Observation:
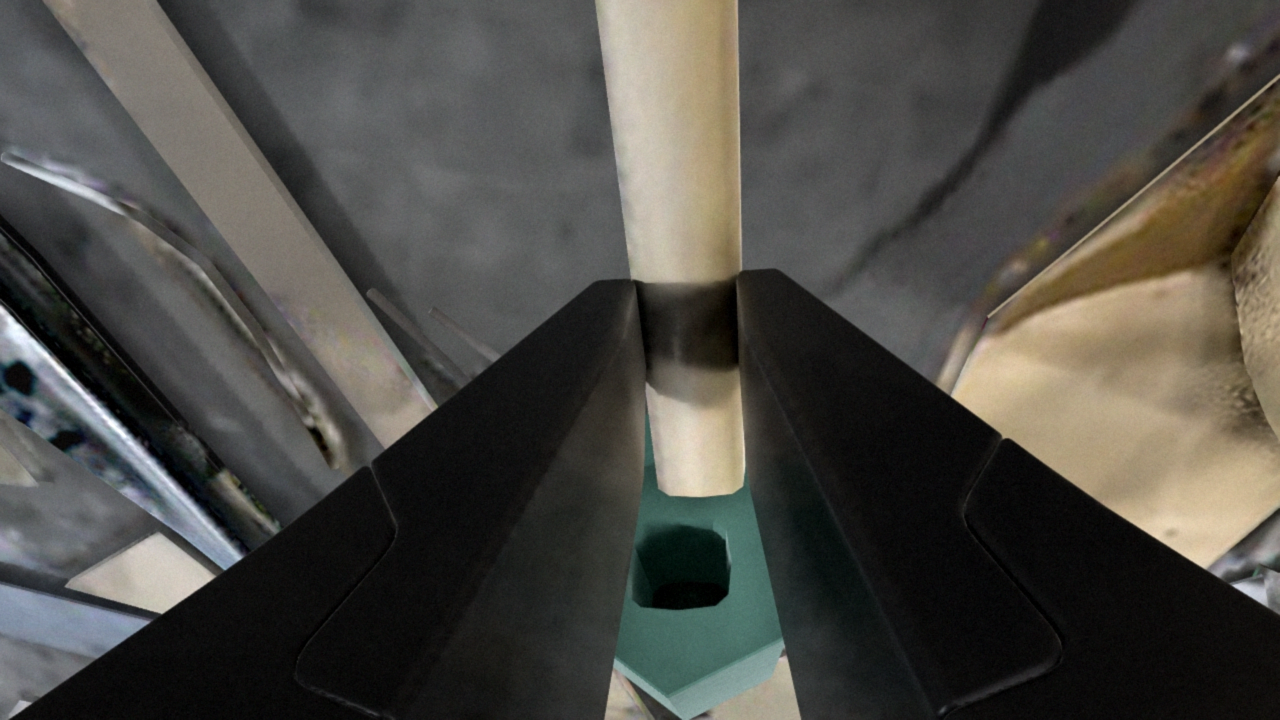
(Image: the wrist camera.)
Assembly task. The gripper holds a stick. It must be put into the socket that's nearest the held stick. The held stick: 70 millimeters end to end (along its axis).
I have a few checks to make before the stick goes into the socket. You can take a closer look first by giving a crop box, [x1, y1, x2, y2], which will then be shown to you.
[480, 170, 1000, 690]
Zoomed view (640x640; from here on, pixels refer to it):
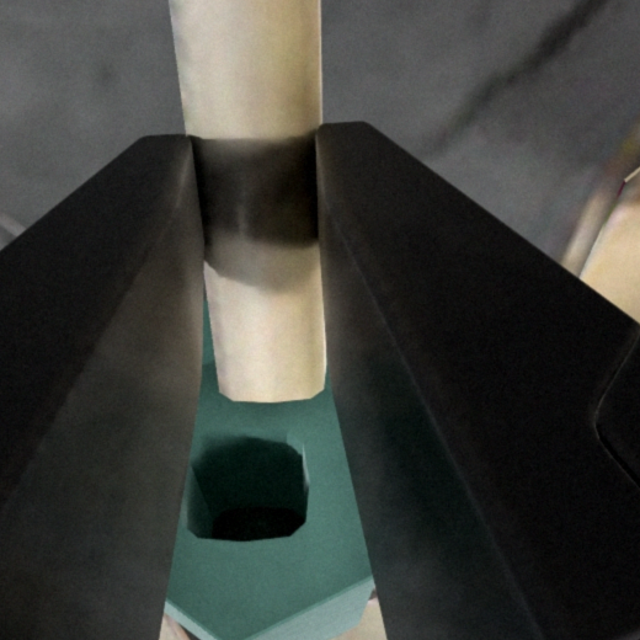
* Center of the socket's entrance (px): (243, 483)
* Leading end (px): (271, 374)
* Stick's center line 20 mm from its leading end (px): (260, 224)
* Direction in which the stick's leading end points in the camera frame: [0.10, 0.74, 0.67]
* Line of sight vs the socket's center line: 14°
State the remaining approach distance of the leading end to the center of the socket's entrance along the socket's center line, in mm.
Unclear when looking along the axis: roughly 0 to 9 mm. A look from the side would help.
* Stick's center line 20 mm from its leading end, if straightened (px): (263, 292)
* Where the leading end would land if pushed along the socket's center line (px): (273, 393)
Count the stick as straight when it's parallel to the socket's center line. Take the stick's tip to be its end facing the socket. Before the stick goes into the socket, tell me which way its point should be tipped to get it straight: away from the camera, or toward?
Away
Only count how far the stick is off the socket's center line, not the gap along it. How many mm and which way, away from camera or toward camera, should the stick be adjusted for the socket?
8.8 mm toward the camera.
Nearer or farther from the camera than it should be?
farther
